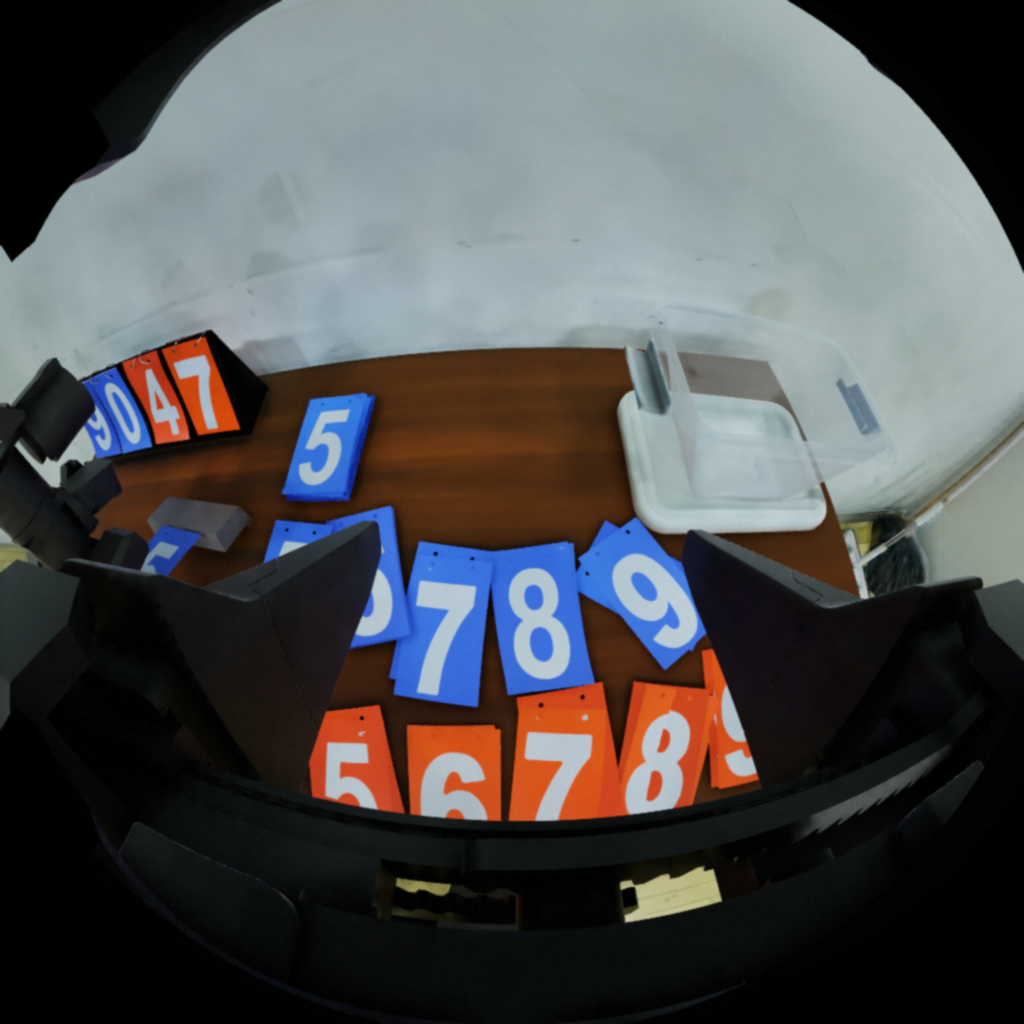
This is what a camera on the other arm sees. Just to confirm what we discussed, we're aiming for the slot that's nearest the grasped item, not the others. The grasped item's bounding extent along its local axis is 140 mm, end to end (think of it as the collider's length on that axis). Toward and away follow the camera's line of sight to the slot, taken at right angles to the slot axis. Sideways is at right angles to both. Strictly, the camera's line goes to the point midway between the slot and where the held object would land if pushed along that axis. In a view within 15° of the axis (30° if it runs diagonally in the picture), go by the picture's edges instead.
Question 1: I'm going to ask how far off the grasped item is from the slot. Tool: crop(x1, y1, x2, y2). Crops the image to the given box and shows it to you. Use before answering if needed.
crop(130, 490, 230, 590)
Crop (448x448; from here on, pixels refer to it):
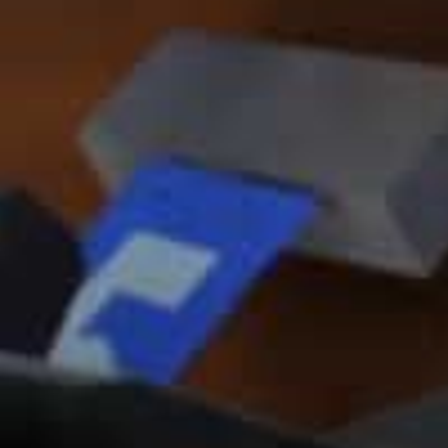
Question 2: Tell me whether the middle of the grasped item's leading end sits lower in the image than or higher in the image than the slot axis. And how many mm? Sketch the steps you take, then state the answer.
Leading end at [230, 175], slot at [244, 186]
Gap along the axis ≈ 2.3 mm
Pushed straight in, it lands at [235, 169]
Its miss has a component of 18.0 px toward the top of the picture
Scale that way ≈ 3.75 px/mm
Offset = 18.0 / 3.75 = 4.8 mm
=> Higher, 4.8 mm
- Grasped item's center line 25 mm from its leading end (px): [174, 242]
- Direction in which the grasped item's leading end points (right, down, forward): [0.13, -0.63, 0.76]
